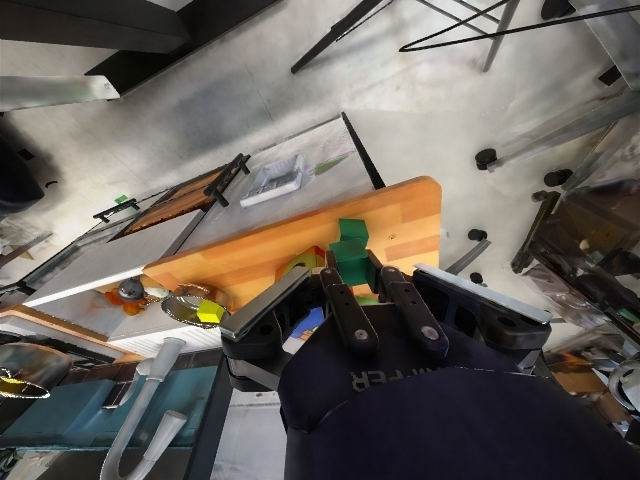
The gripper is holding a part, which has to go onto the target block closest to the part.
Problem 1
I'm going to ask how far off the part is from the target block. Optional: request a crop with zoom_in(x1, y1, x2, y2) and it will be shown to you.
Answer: zoom_in(300, 200, 400, 300)
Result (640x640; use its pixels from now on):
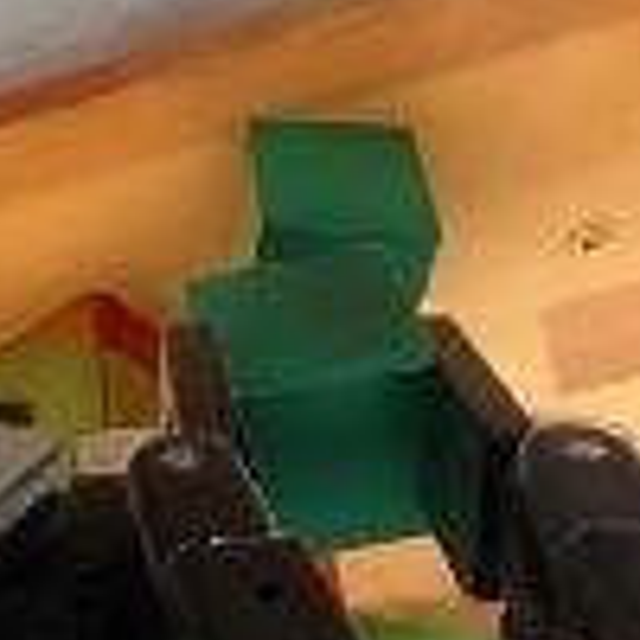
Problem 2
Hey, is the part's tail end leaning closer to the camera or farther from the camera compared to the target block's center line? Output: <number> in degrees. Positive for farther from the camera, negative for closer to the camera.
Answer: -10
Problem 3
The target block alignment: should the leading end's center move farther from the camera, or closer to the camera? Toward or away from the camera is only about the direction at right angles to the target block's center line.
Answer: farther
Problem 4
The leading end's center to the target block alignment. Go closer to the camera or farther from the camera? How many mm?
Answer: farther, 10.5 mm
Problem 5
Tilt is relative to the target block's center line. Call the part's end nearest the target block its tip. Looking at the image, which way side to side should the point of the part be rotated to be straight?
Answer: Right
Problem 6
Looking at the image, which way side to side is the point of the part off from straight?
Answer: Left
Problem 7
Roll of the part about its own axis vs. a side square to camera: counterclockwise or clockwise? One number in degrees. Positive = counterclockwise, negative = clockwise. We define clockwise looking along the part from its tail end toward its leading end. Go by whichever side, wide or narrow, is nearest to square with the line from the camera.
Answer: -10
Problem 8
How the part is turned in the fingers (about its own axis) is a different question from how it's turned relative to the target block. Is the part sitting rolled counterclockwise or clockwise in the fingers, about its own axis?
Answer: counterclockwise
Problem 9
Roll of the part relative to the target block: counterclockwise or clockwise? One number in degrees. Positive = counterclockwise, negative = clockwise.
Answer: 13
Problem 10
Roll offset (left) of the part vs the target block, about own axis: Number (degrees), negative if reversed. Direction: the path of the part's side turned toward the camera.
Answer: 13
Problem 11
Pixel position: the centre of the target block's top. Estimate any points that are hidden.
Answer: (336, 296)
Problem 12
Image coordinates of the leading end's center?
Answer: (291, 342)
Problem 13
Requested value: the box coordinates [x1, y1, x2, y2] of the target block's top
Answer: [235, 224, 446, 362]
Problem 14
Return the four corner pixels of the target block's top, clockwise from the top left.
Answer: (260, 224), (446, 234), (404, 362), (235, 354)
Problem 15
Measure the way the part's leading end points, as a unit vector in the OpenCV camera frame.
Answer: [-0.08, -0.52, 0.85]
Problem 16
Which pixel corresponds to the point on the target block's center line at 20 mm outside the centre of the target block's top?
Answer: (353, 387)
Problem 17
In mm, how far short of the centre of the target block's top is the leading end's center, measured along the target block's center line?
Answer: 18.7 mm
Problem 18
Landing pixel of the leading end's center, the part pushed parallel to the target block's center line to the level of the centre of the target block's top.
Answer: (279, 258)
